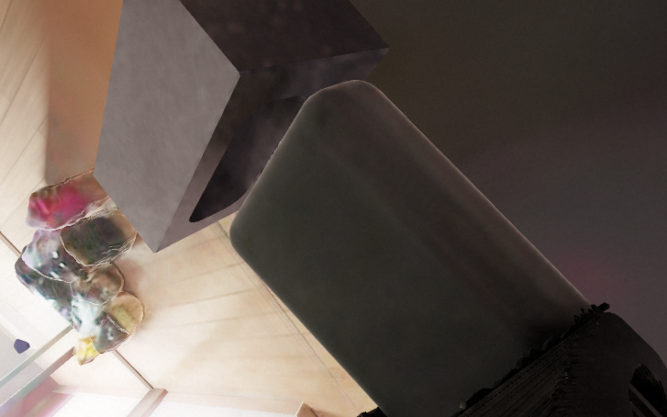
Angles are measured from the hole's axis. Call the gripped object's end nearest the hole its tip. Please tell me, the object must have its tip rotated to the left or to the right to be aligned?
To the right.

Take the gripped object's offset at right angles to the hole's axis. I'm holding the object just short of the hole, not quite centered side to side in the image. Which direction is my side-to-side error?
Rightward.

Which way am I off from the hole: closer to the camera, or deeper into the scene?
Closer to the camera.

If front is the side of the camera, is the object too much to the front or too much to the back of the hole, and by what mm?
Too much to the front, 31.0 mm.

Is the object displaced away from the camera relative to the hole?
No
